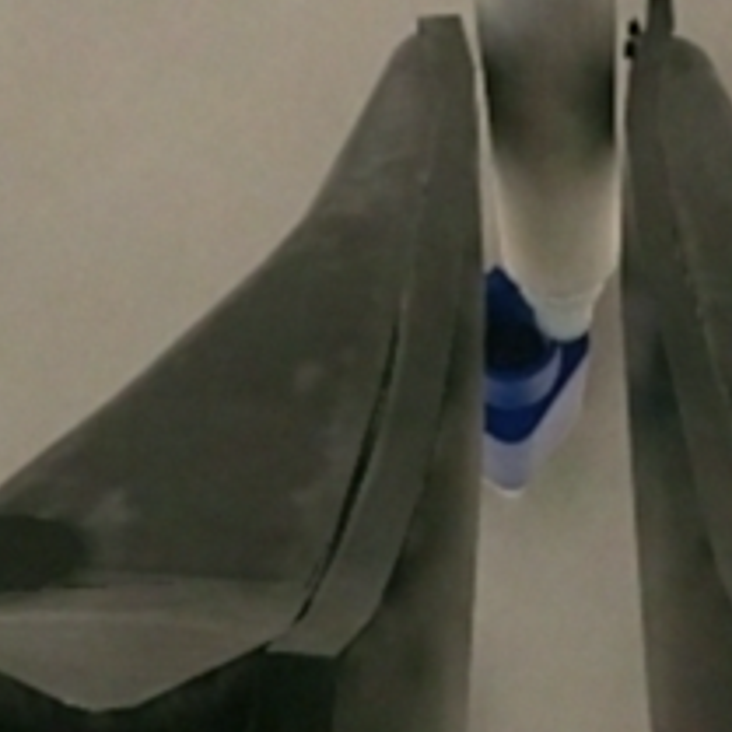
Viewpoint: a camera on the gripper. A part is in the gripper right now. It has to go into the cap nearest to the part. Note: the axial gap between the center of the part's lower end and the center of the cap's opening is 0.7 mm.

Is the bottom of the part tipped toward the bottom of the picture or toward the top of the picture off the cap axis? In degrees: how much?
Down, 10 degrees

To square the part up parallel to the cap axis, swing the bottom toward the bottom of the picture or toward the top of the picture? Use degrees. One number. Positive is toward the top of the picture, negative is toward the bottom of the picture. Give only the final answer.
10

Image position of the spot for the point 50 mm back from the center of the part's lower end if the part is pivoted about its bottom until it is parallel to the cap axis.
x=585, y=127

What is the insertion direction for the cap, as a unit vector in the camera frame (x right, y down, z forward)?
[-0.01, 0.42, 0.91]

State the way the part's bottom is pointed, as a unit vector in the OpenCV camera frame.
[0.04, 0.57, 0.82]

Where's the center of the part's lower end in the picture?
x=565, y=331

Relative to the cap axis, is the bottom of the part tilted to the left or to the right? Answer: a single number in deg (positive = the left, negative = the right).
-3

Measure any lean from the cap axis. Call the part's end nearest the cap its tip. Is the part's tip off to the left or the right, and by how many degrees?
The right, 3°

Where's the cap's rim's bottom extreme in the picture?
x=509, y=372

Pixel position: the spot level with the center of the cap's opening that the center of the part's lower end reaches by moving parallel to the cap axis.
x=565, y=333

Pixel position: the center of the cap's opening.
x=509, y=329

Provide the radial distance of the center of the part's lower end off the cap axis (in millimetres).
5 mm
